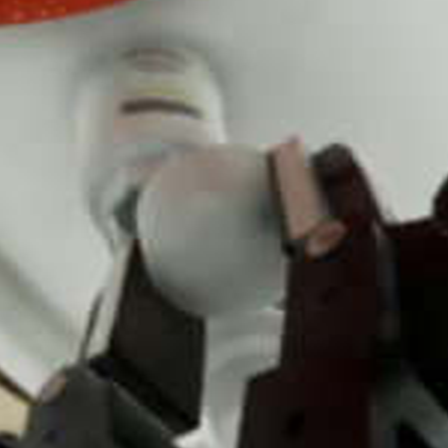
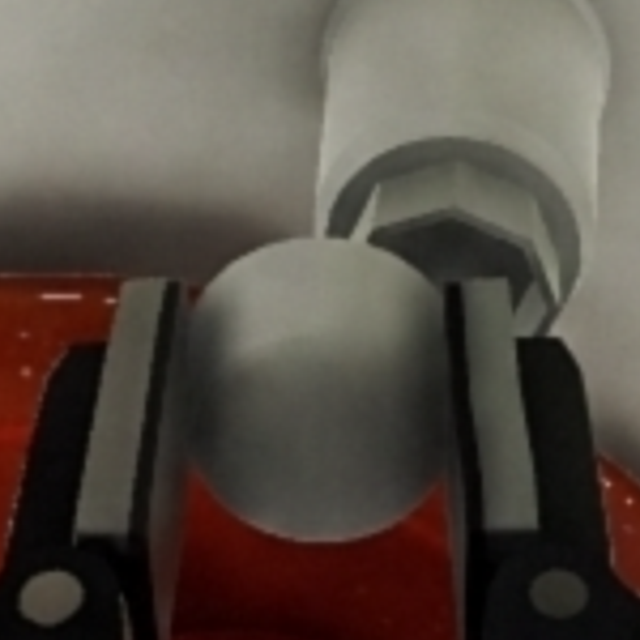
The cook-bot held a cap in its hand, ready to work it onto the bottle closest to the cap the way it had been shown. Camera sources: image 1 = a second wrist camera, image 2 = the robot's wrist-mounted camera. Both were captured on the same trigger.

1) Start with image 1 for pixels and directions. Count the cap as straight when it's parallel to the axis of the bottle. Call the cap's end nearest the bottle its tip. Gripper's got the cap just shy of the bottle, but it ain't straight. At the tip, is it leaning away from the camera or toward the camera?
Toward
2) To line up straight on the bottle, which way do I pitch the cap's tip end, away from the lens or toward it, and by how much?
Away from the lens, 4°
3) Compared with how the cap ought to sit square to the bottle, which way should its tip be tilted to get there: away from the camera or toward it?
Away from the camera
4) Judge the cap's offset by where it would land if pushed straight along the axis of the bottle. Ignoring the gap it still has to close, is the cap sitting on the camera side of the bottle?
Yes
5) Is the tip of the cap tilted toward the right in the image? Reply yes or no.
yes
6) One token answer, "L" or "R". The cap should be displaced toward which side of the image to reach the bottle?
L
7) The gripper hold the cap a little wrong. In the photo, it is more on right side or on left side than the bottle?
Right side
